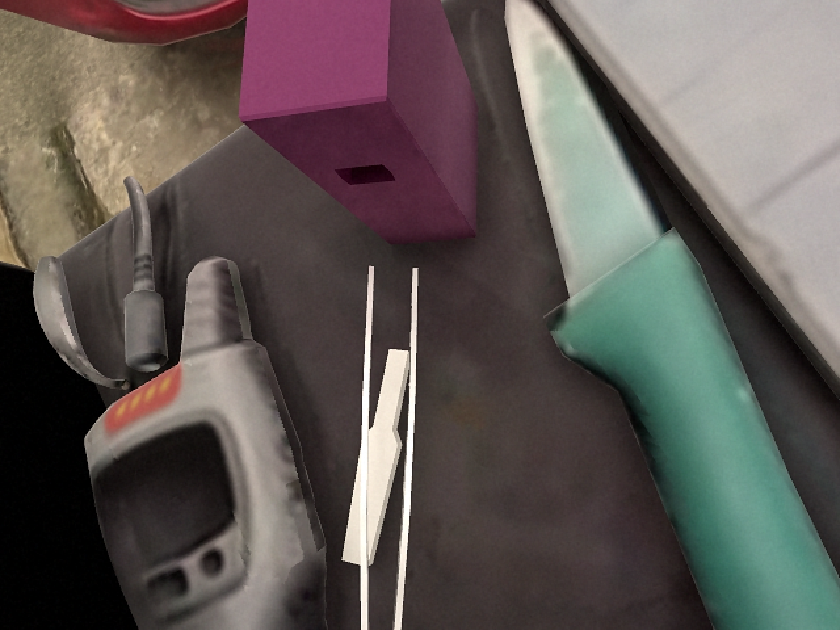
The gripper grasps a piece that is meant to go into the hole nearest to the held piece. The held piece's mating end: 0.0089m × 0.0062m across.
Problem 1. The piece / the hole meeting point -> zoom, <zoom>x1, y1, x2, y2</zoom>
<zoom>230, 90, 540, 400</zoom>
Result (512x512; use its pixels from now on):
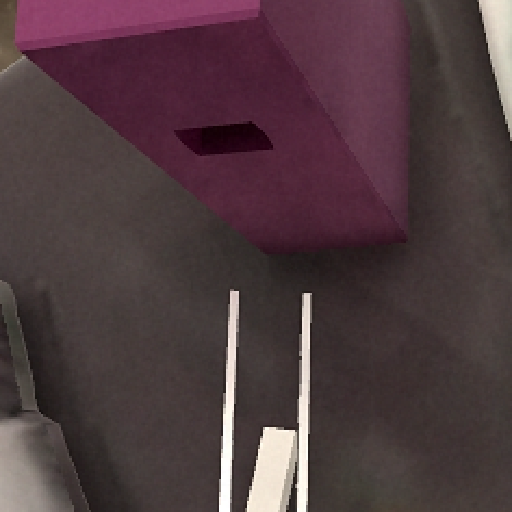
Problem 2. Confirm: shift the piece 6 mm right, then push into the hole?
Not yet. That move goes the wrong way. Tilt the piece's rear end 14° away from the camera, pivoting on its leading end. Twist it 20° counterclockwise, as seen from its rear end. Move the piece 6 mm left. Then push it straight in.
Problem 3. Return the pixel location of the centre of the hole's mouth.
(224, 139)
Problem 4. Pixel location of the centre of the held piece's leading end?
(270, 293)
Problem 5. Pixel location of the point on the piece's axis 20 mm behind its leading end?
(264, 467)
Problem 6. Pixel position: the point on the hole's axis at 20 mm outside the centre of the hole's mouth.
(217, 312)
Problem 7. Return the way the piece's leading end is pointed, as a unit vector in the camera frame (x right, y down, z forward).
[0.01, -0.92, 0.38]
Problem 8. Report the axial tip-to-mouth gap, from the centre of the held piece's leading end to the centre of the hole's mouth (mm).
18 mm
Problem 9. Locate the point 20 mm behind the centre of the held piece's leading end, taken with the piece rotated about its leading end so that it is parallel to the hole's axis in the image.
(264, 475)
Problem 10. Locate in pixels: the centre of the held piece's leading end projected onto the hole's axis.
(218, 290)
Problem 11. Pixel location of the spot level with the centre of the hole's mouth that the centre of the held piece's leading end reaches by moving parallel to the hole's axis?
(276, 143)
